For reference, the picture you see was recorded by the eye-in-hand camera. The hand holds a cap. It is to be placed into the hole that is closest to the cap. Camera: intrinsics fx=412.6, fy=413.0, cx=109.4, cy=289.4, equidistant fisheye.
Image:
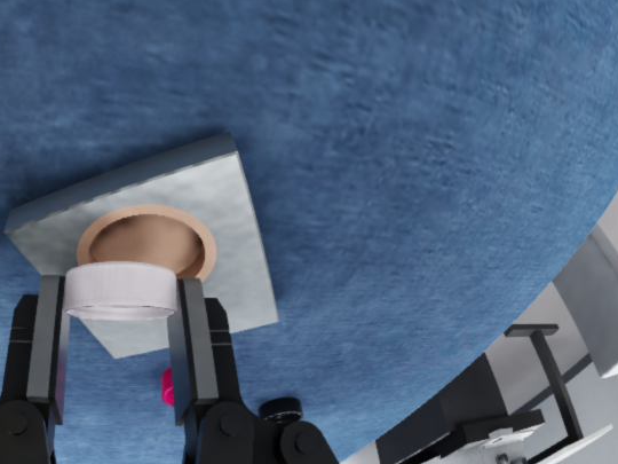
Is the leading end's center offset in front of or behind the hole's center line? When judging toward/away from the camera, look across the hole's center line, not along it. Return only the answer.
in front
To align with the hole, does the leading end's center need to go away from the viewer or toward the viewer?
away
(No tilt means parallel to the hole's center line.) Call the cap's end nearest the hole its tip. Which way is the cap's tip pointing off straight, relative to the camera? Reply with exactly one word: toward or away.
toward
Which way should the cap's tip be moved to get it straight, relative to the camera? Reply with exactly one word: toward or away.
away
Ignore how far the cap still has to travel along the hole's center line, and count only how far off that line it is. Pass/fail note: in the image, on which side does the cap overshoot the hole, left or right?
Left
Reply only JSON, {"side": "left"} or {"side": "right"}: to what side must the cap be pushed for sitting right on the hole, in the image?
{"side": "right"}
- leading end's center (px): (120, 274)
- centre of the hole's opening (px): (146, 259)
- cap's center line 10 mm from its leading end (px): (120, 308)
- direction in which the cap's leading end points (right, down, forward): [0.01, -0.98, 0.19]
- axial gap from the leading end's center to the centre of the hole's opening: 9 mm
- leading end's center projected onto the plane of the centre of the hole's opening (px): (121, 251)
